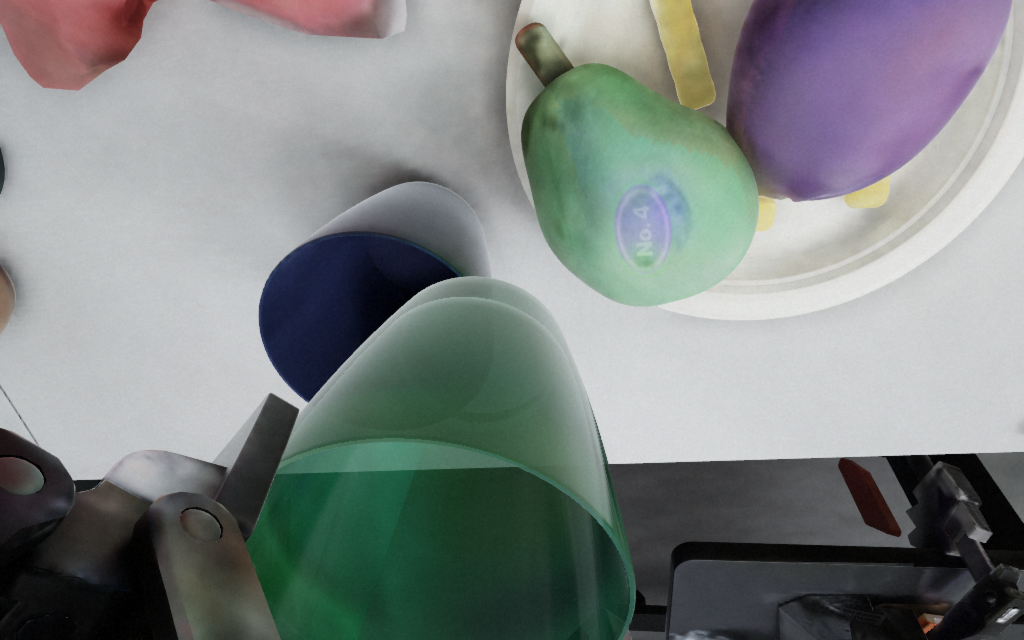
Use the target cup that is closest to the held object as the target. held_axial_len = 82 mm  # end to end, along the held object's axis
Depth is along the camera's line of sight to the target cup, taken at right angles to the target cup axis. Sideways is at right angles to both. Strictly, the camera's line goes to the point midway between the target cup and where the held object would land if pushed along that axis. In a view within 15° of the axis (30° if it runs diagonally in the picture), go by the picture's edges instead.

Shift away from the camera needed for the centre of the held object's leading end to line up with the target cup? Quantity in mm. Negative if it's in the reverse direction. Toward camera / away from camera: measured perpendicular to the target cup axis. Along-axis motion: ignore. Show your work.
Leading end at (478, 352), target cup at (376, 339)
Gap along the axis ≈ 22.0 mm
Pushed straight in, it lands at (487, 312)
Its miss has a component of 62.4 px nearer to the camera
Scale that way ≈ 2.55 px/mm
Offset = 62.4 / 2.55 = 24.5 mm
=> 24.5

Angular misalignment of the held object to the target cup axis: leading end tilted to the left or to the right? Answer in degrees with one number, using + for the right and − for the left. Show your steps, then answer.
Leading end at (478, 352)
50 mm back along its center line: (454, 477)
If it were straight, that would be at (448, 477)
The difference has a component of 5.3 px to the right
At about 4.39 px/mm, that's 5.3 / 4.39 = 1.2 mm
Its tail end leans asin(1.2 / 50) = 1° that way, so its leading end points to the left
=> -1
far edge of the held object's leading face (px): (451, 415)
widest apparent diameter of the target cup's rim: 231 px
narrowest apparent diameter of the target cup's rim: 184 px
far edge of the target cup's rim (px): (351, 420)
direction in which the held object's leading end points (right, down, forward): [0.07, -0.53, 0.85]
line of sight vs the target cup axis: 37°
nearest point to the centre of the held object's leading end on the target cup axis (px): (357, 379)
